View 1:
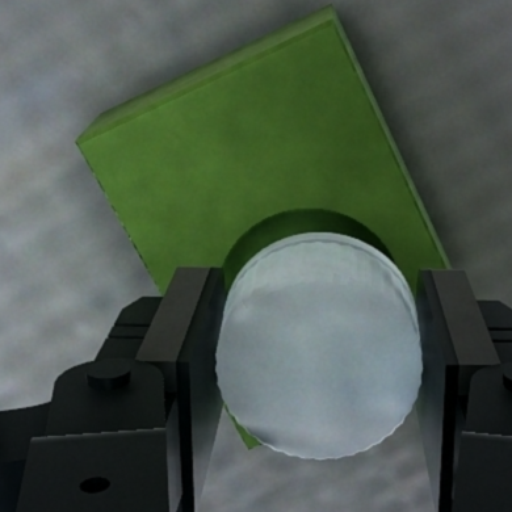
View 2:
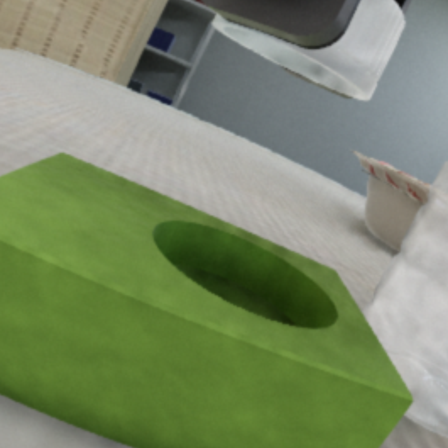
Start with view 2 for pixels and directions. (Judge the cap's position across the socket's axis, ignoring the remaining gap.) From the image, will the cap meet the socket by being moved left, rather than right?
No
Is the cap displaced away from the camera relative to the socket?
Yes
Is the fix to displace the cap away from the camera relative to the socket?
No
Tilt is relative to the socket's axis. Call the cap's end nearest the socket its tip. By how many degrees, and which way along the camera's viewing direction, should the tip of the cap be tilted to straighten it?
2° toward the camera
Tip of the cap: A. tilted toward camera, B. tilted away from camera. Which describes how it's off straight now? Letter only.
B
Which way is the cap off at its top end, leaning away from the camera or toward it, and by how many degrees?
Toward the camera, 2°
